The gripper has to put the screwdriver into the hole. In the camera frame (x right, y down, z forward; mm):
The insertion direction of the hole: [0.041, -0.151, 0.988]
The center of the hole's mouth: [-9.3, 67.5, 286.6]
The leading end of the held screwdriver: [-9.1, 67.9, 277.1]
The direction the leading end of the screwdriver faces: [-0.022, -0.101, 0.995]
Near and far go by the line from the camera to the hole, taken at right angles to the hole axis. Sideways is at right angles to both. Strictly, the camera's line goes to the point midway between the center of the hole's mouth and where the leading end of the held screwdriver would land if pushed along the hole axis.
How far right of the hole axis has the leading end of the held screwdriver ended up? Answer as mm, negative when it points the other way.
+0.4
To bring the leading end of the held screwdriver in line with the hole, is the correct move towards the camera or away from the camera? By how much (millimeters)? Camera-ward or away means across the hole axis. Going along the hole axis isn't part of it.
1.1 mm away
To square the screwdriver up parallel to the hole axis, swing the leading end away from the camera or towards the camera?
towards
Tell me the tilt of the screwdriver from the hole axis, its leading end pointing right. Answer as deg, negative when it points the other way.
-3
